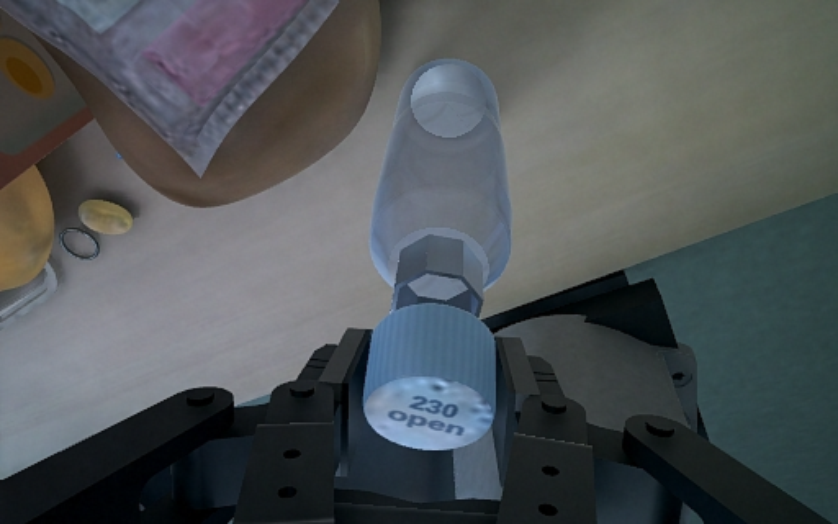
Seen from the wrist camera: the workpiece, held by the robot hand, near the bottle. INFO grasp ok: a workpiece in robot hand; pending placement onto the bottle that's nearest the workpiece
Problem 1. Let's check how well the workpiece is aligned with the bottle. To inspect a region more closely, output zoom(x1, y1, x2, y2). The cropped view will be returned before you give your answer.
zoom(290, 190, 580, 480)
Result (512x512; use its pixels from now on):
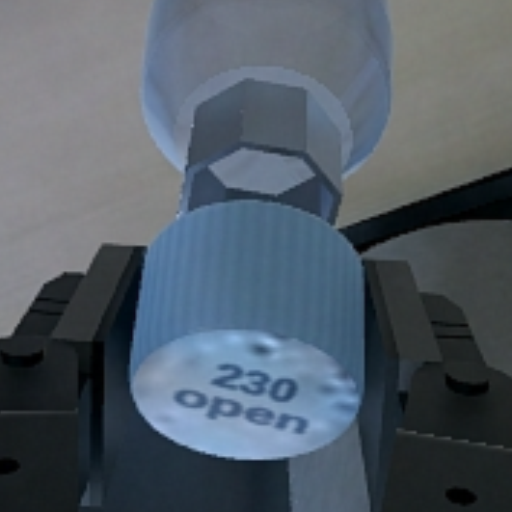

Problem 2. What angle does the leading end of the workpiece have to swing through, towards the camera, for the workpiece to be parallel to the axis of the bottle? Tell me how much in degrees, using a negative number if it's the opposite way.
-6

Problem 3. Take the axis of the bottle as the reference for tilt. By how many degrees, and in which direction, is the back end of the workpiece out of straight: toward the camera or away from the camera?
6°, away from the camera
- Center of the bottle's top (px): (258, 207)
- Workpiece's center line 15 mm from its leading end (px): (247, 355)
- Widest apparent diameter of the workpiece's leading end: 221 px
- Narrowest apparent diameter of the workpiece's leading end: 144 px
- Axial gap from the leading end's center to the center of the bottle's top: 0.0181 m
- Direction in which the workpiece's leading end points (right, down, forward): [0.07, -0.66, 0.75]
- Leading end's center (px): (253, 274)
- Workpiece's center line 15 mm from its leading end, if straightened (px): (248, 349)

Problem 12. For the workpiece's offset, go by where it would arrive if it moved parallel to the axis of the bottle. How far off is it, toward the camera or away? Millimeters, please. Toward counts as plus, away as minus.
+2.0 mm

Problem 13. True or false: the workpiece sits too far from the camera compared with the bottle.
False
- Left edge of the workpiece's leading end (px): (143, 267)
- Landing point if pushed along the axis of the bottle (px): (258, 198)
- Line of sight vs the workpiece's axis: 50 degrees
